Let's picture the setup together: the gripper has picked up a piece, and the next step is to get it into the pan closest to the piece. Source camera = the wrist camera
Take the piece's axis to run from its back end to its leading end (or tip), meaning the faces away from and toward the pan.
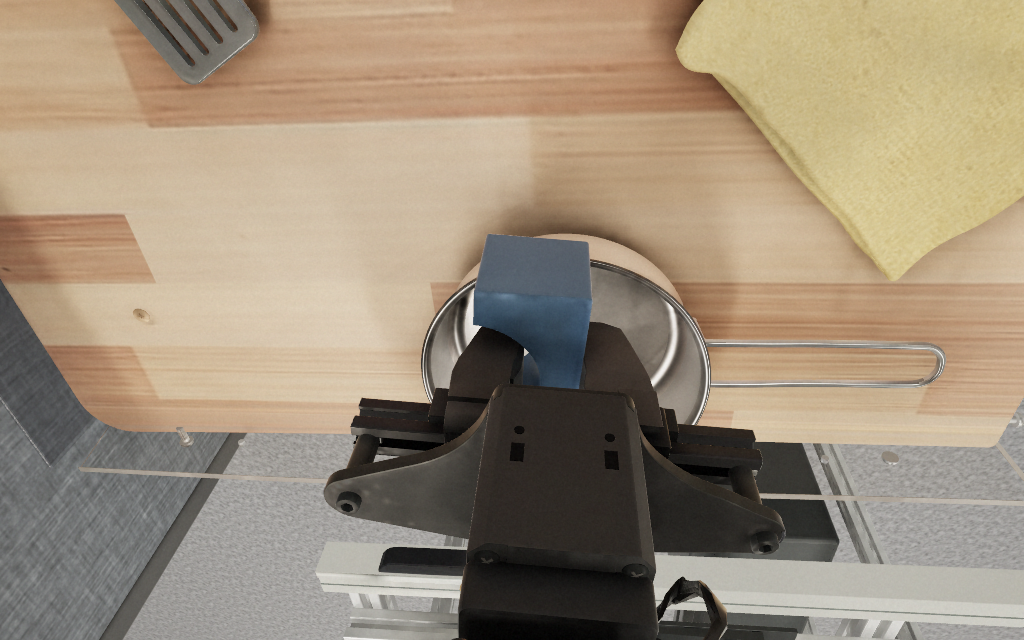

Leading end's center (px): (530, 321)
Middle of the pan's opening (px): (562, 383)
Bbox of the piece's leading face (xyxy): [482, 232, 589, 395]
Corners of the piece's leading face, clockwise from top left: (486, 232), (589, 240), (568, 395), (482, 387)
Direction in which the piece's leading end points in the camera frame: [0.07, -0.60, 0.80]
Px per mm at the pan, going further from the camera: 2.2
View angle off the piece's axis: 37 degrees
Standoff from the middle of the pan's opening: 2 mm
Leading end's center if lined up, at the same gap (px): (562, 386)
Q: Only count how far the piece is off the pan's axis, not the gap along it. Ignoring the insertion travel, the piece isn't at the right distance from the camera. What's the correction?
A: Move it farther from the camera.
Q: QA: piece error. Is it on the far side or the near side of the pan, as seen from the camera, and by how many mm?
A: Near side, 27 mm
